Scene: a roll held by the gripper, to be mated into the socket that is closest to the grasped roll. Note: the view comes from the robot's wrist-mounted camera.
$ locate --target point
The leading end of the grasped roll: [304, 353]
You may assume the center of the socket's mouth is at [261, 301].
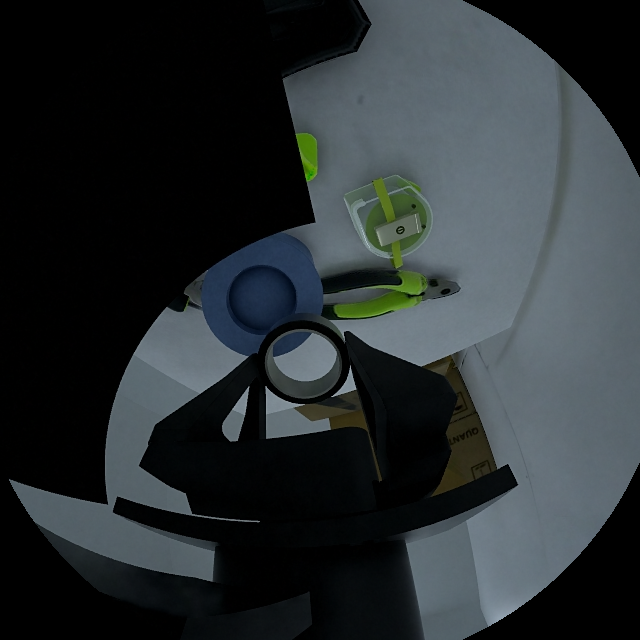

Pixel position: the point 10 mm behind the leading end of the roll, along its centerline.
[303, 360]

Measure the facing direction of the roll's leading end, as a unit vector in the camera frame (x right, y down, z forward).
[-0.02, -0.26, 0.97]

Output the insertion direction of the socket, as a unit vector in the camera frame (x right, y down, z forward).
[-0.17, -0.29, 0.94]

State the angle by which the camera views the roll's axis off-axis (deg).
23 degrees

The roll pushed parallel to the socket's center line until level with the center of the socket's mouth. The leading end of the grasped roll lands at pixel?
[299, 332]

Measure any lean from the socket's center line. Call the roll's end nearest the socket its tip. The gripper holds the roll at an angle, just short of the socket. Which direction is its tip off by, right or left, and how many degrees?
Right, 9 degrees

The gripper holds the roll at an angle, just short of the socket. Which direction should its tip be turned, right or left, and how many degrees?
Left, 9 degrees

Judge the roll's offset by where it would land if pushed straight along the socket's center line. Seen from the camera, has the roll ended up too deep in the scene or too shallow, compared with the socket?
Too deep

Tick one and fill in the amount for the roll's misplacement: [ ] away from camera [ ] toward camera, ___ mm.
Away from camera, 26 mm
